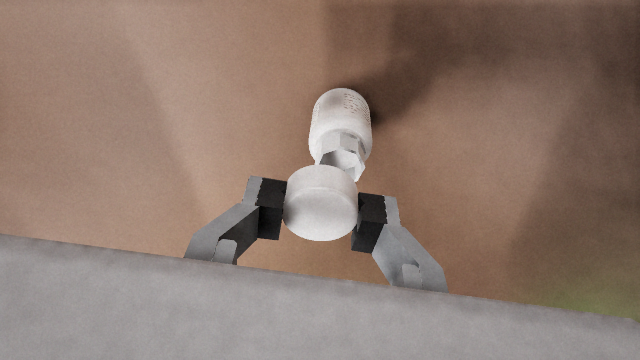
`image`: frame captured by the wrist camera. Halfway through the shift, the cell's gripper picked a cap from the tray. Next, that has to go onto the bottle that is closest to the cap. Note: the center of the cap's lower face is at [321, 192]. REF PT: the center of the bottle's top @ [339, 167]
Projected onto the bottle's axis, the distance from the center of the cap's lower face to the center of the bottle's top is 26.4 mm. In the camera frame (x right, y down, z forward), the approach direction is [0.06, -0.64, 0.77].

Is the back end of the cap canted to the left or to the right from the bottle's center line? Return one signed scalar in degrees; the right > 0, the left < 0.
1

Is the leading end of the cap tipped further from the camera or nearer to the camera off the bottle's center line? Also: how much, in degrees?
nearer, 2°

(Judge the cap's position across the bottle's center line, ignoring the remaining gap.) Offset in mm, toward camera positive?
7.1 mm
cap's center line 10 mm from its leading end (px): [320, 209]
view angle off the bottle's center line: 38°
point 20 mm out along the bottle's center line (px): [339, 195]
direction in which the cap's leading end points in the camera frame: [0.05, -0.66, 0.75]
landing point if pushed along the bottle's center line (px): [324, 154]
